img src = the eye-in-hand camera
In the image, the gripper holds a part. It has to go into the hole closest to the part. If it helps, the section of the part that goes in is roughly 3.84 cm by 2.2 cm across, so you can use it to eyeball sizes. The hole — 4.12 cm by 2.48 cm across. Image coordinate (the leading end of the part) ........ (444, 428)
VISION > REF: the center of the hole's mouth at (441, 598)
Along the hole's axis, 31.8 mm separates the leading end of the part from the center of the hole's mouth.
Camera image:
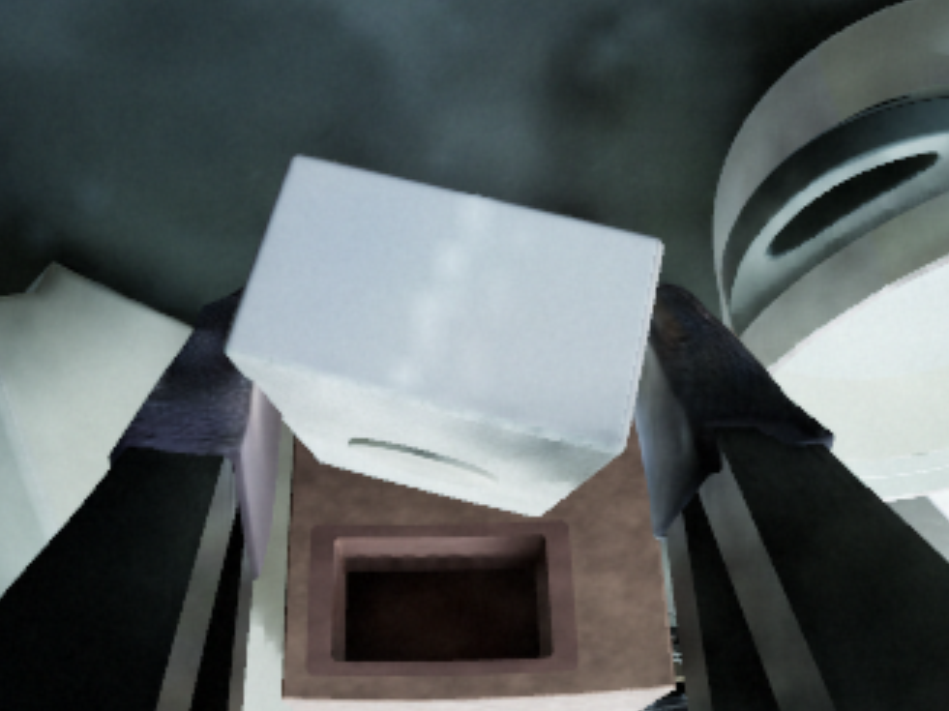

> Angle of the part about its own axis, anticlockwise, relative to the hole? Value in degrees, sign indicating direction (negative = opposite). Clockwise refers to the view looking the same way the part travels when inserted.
-15

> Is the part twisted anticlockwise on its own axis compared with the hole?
No

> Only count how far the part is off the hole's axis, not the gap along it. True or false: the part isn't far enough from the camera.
False

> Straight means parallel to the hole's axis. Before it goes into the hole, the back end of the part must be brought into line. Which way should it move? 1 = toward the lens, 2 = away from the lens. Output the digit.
2

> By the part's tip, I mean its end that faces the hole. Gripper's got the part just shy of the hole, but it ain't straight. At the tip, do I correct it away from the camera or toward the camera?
Toward

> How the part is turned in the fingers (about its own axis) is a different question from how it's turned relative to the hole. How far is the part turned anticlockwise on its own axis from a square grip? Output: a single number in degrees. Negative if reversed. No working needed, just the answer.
-15

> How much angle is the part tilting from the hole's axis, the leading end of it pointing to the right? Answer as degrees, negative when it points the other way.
0
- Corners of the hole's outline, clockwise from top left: (334, 538), (545, 534), (553, 657), (330, 661)
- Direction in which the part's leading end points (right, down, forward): [-0.01, 0.39, 0.92]
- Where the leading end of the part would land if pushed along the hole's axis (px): (445, 493)
